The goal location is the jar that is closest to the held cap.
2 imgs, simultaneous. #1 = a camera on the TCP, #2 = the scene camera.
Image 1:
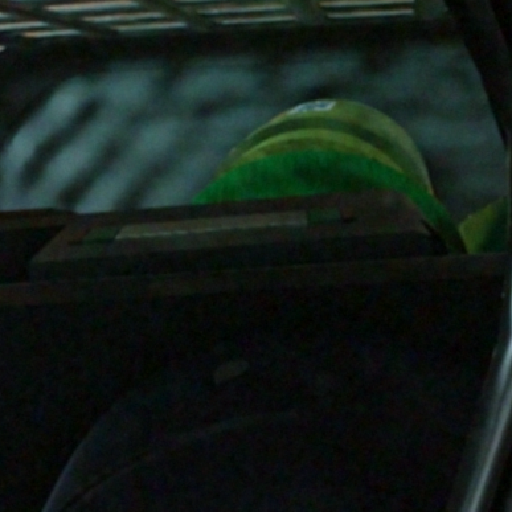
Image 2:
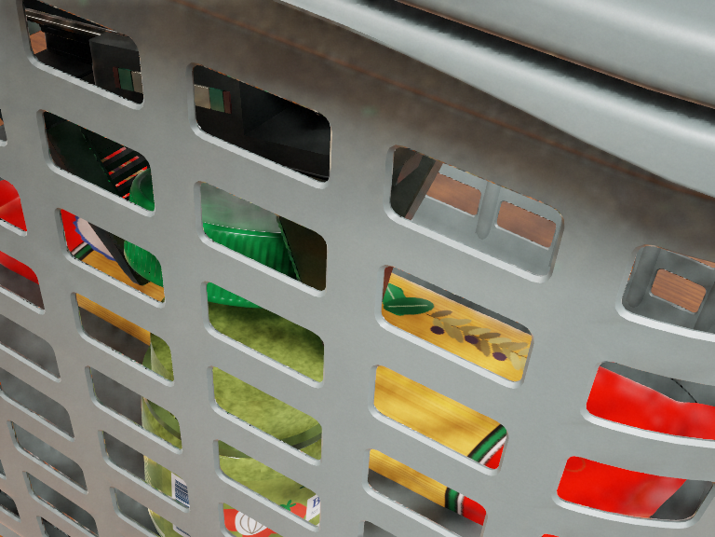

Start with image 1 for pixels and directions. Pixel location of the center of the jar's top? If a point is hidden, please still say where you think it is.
[308, 257]
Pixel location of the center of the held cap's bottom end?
[313, 291]
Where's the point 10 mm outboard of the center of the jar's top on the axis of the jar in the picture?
[303, 270]
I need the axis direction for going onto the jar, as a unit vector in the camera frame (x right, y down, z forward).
[0.15, -0.06, 0.99]
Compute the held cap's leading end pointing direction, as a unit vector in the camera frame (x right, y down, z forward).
[0.02, -0.35, 0.94]
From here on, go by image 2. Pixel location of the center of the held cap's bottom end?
[244, 260]
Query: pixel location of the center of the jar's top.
[252, 328]
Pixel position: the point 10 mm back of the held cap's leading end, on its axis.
[248, 227]
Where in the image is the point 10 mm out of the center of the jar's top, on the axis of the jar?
[253, 302]
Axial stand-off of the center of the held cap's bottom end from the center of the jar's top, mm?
23.5 mm
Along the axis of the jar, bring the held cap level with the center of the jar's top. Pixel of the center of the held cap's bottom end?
[242, 322]
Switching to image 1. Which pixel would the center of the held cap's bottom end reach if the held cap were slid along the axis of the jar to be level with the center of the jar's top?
[323, 258]
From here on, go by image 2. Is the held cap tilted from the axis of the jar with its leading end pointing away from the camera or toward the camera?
toward
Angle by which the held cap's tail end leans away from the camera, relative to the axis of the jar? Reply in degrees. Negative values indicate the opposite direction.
+18
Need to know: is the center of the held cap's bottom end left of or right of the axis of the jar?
left
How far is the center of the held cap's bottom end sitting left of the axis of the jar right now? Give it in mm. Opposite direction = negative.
+3.0
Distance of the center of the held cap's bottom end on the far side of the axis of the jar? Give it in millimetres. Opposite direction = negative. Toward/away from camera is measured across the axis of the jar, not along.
+2.5
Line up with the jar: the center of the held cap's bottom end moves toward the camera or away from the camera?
toward
